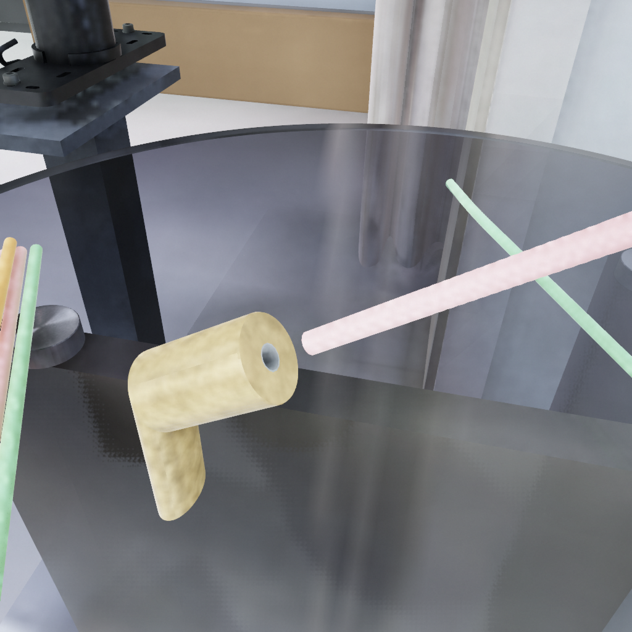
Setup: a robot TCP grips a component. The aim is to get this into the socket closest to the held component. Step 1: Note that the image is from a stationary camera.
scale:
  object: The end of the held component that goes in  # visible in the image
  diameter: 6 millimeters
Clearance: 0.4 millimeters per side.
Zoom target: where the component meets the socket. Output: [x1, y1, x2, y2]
[250, 230, 470, 450]
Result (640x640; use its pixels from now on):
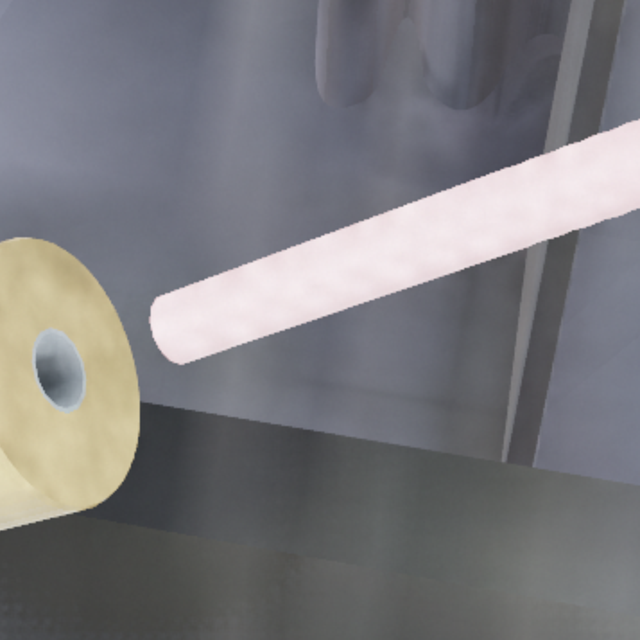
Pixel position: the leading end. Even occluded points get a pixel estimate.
(172, 329)
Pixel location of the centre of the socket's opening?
(59, 370)
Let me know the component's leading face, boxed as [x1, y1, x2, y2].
[150, 295, 194, 363]
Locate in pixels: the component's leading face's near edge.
(152, 335)
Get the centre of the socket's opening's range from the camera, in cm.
14.7 cm
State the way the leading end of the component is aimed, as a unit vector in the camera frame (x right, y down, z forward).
[-0.79, 0.30, 0.54]
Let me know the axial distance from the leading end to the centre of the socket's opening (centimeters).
1.2
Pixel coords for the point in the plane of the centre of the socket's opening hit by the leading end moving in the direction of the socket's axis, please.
(55, 364)
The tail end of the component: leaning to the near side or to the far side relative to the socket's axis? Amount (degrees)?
3.1° to the near side
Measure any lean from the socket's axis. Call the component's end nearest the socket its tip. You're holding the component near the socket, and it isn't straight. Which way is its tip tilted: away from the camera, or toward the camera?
away
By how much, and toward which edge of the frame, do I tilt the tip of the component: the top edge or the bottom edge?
2.2° toward the top edge
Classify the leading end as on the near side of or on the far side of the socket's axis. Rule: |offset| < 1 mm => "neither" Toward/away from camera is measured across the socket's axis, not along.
neither
